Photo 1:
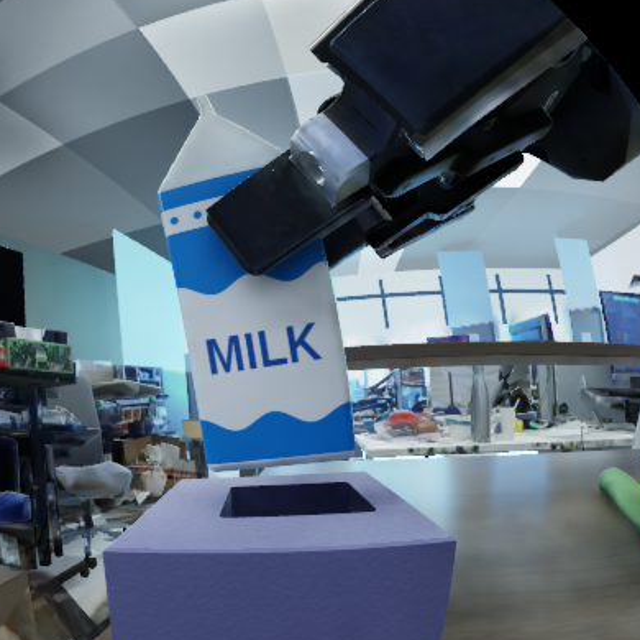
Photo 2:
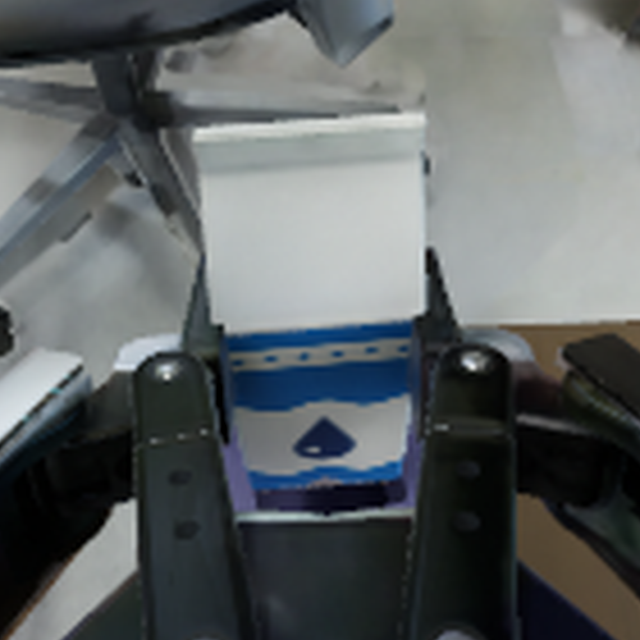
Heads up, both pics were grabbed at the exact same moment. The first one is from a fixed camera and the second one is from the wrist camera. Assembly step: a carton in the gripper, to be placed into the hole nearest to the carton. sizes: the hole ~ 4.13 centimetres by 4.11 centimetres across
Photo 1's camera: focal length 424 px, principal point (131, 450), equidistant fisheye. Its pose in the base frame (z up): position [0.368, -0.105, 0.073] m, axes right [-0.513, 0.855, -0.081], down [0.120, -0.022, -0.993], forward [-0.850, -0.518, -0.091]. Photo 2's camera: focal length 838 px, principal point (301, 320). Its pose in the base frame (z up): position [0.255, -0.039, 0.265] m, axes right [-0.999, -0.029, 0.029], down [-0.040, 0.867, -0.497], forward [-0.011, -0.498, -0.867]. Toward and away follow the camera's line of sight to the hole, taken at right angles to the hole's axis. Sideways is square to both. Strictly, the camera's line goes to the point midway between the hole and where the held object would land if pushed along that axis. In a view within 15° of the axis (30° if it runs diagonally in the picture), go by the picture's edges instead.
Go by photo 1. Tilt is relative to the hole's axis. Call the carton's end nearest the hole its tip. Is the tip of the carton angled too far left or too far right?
Too far right
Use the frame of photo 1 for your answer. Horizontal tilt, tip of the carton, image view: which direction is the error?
Right
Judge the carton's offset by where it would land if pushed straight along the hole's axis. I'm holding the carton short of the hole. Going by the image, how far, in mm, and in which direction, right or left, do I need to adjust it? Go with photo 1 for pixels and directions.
2.0 mm, right
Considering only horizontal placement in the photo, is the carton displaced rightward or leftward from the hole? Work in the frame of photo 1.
It's displaced leftward.
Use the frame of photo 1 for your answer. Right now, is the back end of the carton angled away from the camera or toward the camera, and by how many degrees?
Toward the camera, 3.4 degrees
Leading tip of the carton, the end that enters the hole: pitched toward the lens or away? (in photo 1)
Away
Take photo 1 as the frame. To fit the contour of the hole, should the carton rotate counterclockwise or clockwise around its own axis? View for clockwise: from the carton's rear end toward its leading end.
counterclockwise
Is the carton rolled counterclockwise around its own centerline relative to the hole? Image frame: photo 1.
no
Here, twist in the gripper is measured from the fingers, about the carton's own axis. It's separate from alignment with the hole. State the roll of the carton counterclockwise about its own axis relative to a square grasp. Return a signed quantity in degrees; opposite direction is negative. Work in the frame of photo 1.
2.9
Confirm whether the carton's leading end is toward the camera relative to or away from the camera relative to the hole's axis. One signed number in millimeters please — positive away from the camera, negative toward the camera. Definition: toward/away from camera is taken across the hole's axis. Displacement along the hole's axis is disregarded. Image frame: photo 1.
0.2
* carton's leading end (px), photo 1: (286, 456)
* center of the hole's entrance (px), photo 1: (293, 497)
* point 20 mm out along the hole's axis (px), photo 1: (291, 429)
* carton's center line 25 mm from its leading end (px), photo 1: (274, 370)
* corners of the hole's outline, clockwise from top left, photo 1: (230, 486), (347, 481), (378, 511), (218, 518)
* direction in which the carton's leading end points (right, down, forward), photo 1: [0.17, 0.98, 0.12]
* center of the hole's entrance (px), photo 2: (320, 444)
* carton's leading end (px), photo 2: (322, 421)
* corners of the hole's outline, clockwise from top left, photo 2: (235, 391), (374, 367), (411, 501), (260, 530)
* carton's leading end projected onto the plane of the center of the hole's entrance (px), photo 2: (320, 438)
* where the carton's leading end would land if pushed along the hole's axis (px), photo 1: (287, 497)
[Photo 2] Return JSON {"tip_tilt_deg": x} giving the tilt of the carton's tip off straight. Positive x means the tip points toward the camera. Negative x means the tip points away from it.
{"tip_tilt_deg": 2.9}
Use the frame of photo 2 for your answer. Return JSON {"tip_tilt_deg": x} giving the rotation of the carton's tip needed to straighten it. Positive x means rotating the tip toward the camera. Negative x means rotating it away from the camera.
{"tip_tilt_deg": -2.9}
